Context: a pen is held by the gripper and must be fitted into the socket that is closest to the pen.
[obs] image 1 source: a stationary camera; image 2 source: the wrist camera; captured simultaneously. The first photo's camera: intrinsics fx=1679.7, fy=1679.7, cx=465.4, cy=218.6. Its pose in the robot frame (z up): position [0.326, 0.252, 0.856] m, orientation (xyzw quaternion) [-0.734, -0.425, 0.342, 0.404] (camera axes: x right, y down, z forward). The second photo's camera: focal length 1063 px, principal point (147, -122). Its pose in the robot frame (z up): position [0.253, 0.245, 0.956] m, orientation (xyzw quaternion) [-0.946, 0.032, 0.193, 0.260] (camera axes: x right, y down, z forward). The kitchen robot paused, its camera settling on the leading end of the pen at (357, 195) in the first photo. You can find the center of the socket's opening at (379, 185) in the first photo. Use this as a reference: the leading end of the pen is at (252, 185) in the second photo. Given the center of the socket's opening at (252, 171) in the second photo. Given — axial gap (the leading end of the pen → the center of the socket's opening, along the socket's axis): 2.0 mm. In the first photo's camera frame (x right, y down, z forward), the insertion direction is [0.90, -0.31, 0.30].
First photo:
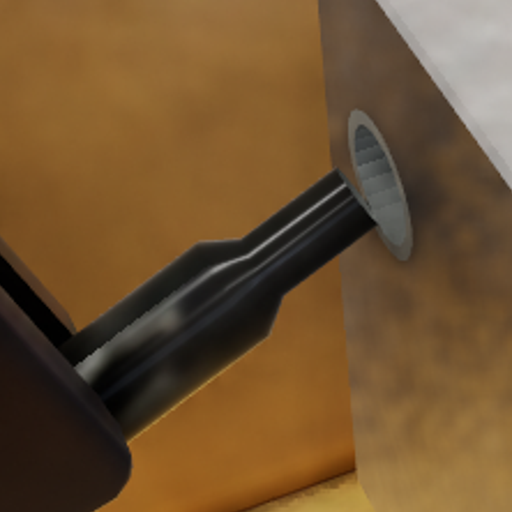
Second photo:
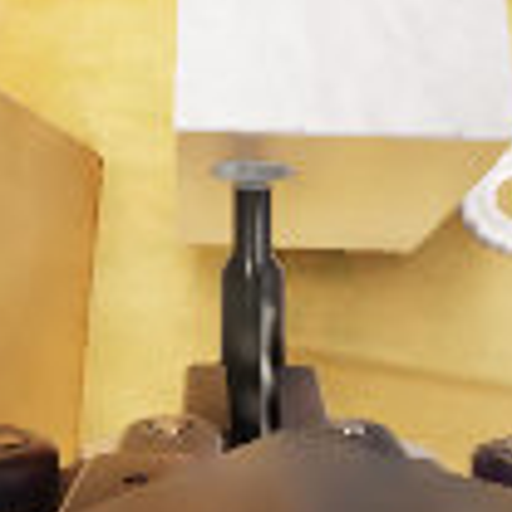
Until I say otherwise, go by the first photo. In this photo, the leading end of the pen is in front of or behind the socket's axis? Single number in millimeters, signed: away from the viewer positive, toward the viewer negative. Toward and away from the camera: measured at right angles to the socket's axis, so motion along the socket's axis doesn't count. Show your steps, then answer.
The first photo: leading end at (357, 195), socket at (379, 185)
The second photo: leading end at (252, 185), socket at (252, 171)
Let g be the gap along the axis, d the offset away from the first photo's camera, and s the offset downward in the first photo
s ≈ 0.2 mm
In the first photo it looks 2.0 mm out along the axis: 0.97 g + 0.26 d = 2.0
In the second photo it looks 0.0 mm across the axis (right is positive): -0.73 d + 0.68 s = 0.0
Solving: g = 2.0 mm, d = 0.2 mm
So: 0.2
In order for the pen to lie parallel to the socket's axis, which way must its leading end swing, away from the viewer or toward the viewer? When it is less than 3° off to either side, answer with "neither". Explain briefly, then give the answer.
If it were straight, the pen would be seen about 76° from end-on
It's seen about 94° from end-on
Its tail end leans 94 - 76 = 18° away from the viewer, so its leading end points toward the viewer
So: Away
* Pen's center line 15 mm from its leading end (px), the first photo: (215, 302)
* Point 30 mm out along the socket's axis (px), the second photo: (254, 384)
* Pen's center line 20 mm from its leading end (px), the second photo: (252, 317)
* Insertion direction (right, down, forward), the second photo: [0.04, -0.86, 0.50]
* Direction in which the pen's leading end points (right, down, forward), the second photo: [0.01, -1.00, 0.07]
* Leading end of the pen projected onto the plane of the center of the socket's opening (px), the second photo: (252, 172)
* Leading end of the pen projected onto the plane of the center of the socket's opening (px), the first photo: (379, 188)
